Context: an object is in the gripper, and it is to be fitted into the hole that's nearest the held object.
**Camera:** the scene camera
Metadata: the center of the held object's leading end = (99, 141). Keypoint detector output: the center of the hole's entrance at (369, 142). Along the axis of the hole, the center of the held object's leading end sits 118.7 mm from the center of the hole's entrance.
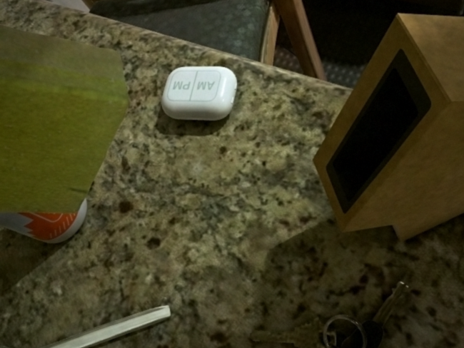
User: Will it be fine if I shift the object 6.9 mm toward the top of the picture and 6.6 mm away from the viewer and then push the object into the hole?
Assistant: No. That move goes the wrong way. Tilt the object's tail end 8.8° toward the bottom of the picture and 13.3° away from the viewer, pivoting on its leading end. Move the object 6.9 mm toward the bottom of the picture and 6.6 mm away from the viewer. Then slide it straight in.
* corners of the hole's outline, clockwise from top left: (394, 66), (420, 112), (348, 203), (331, 163)
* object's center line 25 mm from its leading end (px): (20, 134)
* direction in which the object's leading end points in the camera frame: [0.80, 0.04, 0.59]
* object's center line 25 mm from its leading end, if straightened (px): (20, 146)
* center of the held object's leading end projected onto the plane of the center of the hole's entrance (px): (377, 126)
